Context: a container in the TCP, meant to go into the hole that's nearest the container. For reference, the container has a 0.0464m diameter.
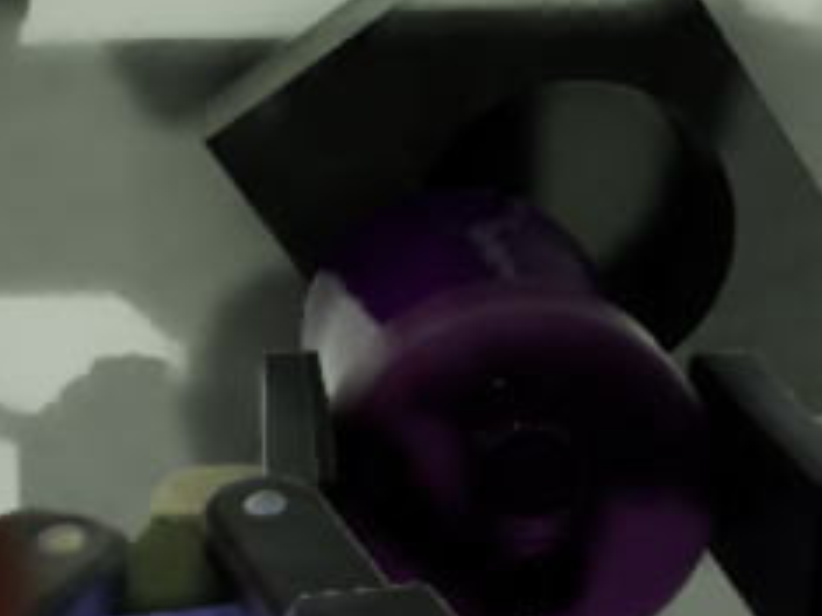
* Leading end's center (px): [452, 331]
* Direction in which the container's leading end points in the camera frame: [0.03, -0.28, 0.96]
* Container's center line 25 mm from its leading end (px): [480, 396]
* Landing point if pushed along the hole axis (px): [451, 327]
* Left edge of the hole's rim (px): [408, 240]

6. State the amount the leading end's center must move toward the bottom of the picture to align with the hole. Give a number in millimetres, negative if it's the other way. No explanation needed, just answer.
-14.2
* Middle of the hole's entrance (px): [571, 241]
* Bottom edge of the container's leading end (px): [444, 467]
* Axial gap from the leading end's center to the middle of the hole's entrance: 1.5 mm
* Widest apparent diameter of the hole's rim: 333 px
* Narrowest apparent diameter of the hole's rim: 303 px

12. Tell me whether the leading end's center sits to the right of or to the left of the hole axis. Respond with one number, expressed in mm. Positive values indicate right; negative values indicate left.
-17.5
